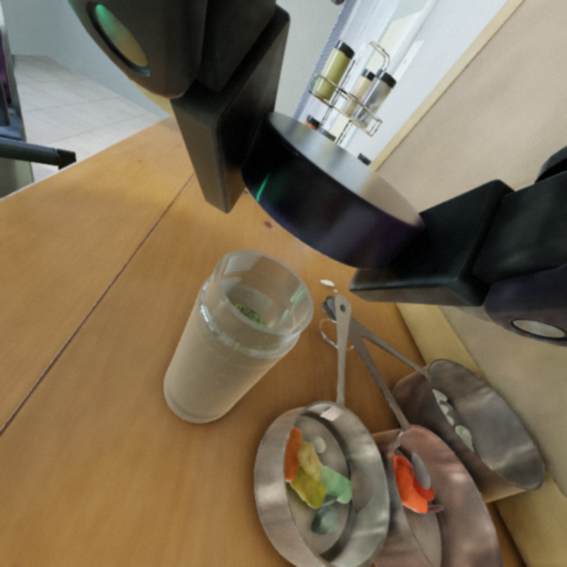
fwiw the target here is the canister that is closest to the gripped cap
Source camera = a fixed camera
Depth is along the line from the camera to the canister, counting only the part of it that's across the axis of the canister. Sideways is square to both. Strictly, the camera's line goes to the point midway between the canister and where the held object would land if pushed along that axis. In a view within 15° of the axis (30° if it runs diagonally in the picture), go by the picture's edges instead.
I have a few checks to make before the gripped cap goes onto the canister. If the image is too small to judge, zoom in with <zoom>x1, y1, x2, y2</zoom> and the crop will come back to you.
<zoom>190, 120, 520, 450</zoom>
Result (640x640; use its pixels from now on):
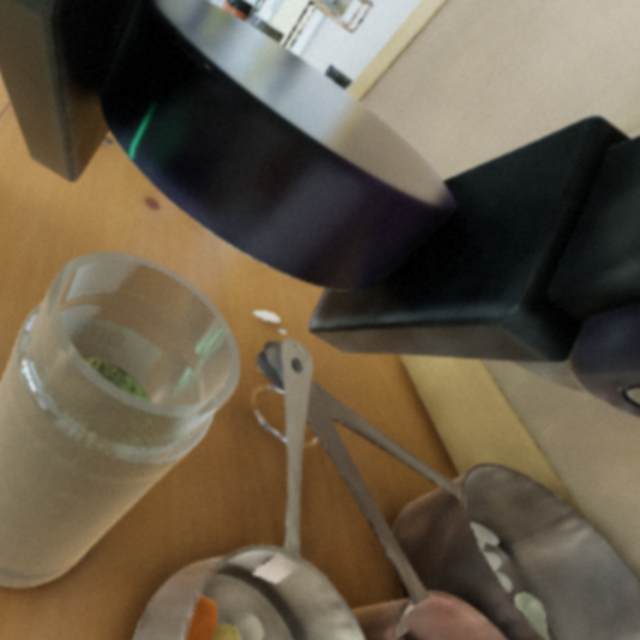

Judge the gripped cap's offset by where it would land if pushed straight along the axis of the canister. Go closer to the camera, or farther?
Farther.

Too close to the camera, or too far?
Too close.

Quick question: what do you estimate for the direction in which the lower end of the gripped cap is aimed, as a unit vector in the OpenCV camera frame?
[-0.47, 0.64, 0.61]

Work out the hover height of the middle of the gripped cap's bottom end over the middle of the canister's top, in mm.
34 mm

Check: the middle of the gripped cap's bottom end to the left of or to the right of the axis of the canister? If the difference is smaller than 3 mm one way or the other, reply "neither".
neither

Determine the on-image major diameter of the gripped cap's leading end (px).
338 px

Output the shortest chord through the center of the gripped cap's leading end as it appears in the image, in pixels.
115 px

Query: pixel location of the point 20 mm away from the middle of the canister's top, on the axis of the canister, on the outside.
(207, 243)

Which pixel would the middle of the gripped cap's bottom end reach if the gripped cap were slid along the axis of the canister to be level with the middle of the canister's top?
(147, 329)

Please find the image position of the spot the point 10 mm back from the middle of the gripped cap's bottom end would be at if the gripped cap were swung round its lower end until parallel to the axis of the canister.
(299, 104)

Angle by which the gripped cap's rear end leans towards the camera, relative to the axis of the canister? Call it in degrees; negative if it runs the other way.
0.9

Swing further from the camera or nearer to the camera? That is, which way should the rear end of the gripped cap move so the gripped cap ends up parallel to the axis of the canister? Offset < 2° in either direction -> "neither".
neither

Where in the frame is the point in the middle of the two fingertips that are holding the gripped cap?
(223, 209)

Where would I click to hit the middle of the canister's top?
(152, 324)

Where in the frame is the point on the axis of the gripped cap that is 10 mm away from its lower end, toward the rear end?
(299, 105)

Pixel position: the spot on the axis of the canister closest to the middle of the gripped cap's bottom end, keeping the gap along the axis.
(256, 170)

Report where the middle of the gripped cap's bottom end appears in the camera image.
(253, 173)

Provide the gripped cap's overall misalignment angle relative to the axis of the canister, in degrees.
0.9°
